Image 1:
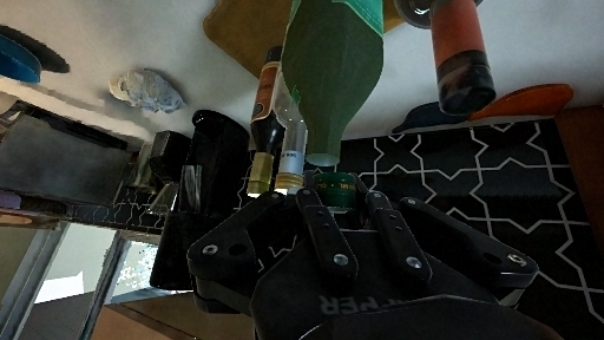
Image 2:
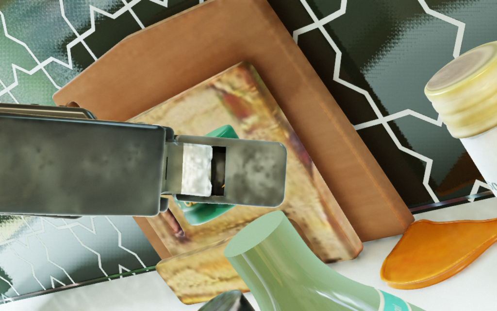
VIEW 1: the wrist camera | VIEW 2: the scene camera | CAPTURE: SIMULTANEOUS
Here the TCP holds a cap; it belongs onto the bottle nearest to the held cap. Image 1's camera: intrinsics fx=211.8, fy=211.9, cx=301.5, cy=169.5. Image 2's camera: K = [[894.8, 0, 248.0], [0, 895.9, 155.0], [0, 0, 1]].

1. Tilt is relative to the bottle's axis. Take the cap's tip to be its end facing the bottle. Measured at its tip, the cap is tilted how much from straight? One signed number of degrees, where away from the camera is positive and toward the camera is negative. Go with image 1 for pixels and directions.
-4°
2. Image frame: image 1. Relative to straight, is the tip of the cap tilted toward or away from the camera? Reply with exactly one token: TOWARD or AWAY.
TOWARD
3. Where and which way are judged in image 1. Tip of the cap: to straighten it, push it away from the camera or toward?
Away
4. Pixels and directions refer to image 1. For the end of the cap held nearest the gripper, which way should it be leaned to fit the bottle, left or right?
left
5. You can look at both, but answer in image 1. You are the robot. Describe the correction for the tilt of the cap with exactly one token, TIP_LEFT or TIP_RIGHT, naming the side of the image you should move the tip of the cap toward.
TIP_RIGHT
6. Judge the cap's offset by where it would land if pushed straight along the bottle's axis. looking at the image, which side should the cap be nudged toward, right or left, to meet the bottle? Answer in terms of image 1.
left
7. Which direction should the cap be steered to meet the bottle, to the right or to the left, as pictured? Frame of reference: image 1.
It should be steered to the left.
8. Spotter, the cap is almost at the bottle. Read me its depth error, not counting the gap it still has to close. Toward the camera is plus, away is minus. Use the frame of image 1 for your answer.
-1.5 mm
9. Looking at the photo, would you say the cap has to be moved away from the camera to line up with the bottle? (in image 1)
No
